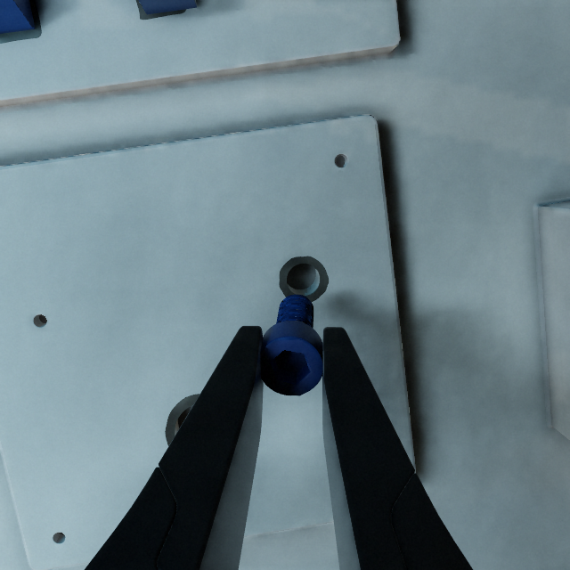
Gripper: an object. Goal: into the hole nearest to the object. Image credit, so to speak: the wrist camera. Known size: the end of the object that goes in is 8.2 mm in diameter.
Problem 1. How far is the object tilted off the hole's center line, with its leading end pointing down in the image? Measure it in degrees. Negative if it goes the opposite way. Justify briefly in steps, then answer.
Leading end at (296, 309)
20 mm back along its center line: (292, 347)
If it were straight, that would be at (304, 331)
The difference has a component of 16.5 px down in the image
At about 4.8 px/mm, that's 16.5 / 4.8 = 3.4 mm
Its tail end leans asin(3.4 / 20) = 10° that way, so its leading end points up in the image
So: -10
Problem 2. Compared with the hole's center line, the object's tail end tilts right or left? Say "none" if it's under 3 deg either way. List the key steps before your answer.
Leading end at (296, 309)
20 mm back along its center line: (292, 347)
If it were straight, that would be at (304, 331)
The difference has a component of 11.6 px left
At about 4.94 px/mm, that's 11.6 / 4.94 = 2.3 mm
Its tail end leans asin(2.3 / 20) = 7° that way, so its leading end points right
So: Left
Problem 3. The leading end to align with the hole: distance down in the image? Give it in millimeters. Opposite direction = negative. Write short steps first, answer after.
Leading end at (296, 309), hole at (303, 280)
Gap along the axis ≈ 17.1 mm
Pushed straight in, it lands at (291, 295)
Its miss has a component of 15.6 px down in the image
Scale that way ≈ 3.76 px/mm
Offset = 15.6 / 3.76 = 4.1 mm
So: -4.1
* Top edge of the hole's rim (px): (303, 263)
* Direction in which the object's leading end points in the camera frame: [0.06, -0.34, 0.94]
